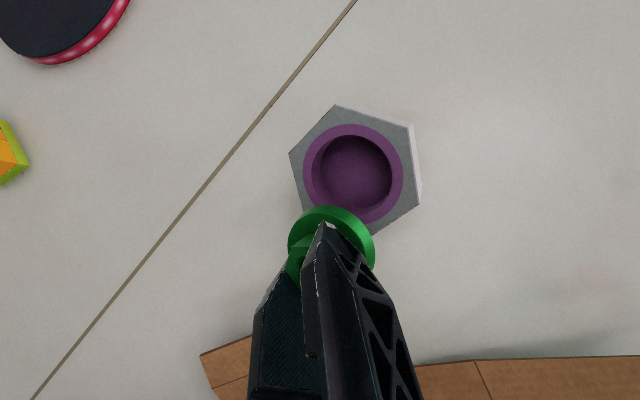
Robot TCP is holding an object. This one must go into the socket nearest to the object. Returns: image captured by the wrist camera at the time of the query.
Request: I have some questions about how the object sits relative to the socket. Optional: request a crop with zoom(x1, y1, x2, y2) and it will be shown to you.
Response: zoom(240, 100, 490, 350)
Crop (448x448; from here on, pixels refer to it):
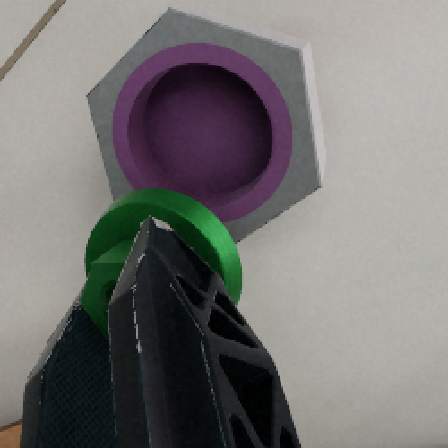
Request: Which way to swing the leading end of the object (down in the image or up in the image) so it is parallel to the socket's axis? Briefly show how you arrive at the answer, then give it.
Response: Leading end at x=162, y=266
10 mm back along its center line: x=146, y=282
If it were straight, that would be at x=149, y=285
The difference has a component of 2.8 px up in the image
At about 3.64 px/mm, that's 2.8 / 3.64 = 0.8 mm
Its tail end leans asin(0.8 / 10) = 5° that way, so its leading end points down in the image
Answer: Up
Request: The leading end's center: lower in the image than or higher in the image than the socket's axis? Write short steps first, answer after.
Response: Leading end at x=162, y=266, socket at x=196, y=138
Gap along the axis ≈ 28.7 mm
Pushed straight in, it lands at x=193, y=222
Its miss has a component of 83.9 px down in the image
Scale that way ≈ 3.15 px/mm
Offset = 83.9 / 3.15 = 26.6 mm
Answer: Lower
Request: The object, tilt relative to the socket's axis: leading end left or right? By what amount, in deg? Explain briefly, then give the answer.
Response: Leading end at x=162, y=266
10 mm back along its center line: x=146, y=282
If it were straight, that would be at x=149, y=285
The difference has a component of 3.1 px left
At about 3.99 px/mm, that's 3.1 / 3.99 = 0.8 mm
Its tail end leans asin(0.8 / 10) = 5° that way, so its leading end points right
Answer: Right, 5 degrees
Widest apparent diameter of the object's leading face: 165 px
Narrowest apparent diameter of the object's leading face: 136 px
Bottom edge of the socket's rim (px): x=193, y=207
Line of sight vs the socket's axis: 21 degrees
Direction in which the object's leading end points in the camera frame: [0.43, -0.23, 0.87]
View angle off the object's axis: 33 degrees
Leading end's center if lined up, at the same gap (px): x=164, y=167
